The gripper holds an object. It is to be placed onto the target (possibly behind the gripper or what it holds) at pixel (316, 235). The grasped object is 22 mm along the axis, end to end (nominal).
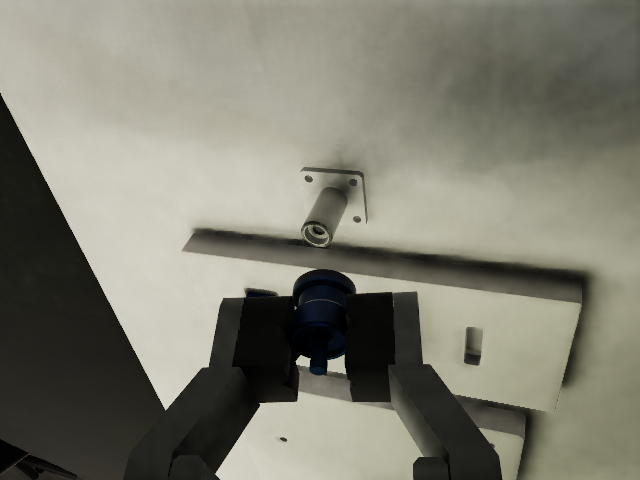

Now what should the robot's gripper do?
Swing the object's tail end 13 degrees left and 4 degrees to the far side, pivoting on its leading end. Move the object 7 mm left and 4 mm to the far side. Then slide it straight on.
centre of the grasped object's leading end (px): [324, 289]
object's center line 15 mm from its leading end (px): [320, 343]
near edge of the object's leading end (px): [334, 268]
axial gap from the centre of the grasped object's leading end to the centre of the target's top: 19 mm
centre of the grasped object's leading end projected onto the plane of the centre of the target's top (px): [346, 236]
